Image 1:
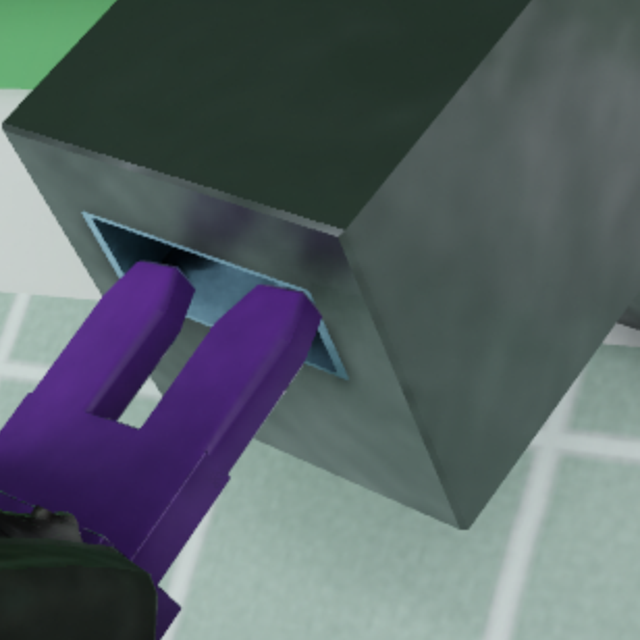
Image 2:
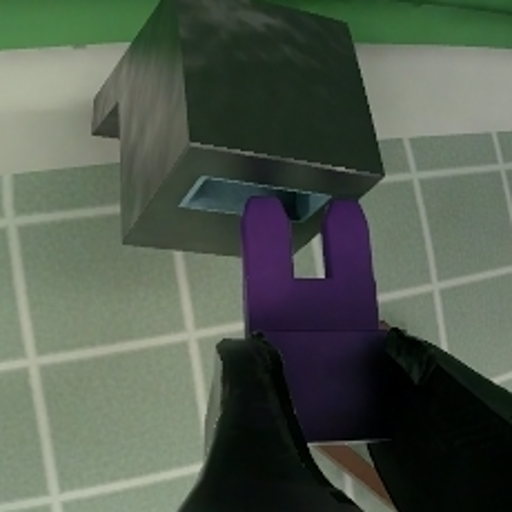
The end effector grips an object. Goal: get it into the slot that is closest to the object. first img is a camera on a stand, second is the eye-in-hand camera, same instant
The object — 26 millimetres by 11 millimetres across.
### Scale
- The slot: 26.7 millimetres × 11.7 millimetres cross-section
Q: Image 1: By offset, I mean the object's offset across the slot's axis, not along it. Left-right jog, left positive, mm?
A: 1 mm
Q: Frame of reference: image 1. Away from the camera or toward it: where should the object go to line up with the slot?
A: Away from it
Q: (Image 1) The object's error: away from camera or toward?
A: Toward the camera.
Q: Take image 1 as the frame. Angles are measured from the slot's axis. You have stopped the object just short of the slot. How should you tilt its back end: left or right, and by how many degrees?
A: Left, 4°
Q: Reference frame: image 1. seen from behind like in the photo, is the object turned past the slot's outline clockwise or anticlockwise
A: anticlockwise
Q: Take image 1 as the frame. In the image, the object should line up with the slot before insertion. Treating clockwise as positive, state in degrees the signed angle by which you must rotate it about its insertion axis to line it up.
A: +12°
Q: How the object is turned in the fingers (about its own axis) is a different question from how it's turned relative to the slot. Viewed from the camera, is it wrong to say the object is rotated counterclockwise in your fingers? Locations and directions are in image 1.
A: No
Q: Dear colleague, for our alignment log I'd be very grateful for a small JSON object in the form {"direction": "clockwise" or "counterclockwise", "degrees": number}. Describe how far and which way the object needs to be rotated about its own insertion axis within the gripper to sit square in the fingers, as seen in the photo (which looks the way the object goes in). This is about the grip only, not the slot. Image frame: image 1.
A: {"direction": "clockwise", "degrees": 2}
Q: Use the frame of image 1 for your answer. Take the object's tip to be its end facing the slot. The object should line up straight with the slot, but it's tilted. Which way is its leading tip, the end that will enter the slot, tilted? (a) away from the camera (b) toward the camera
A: b
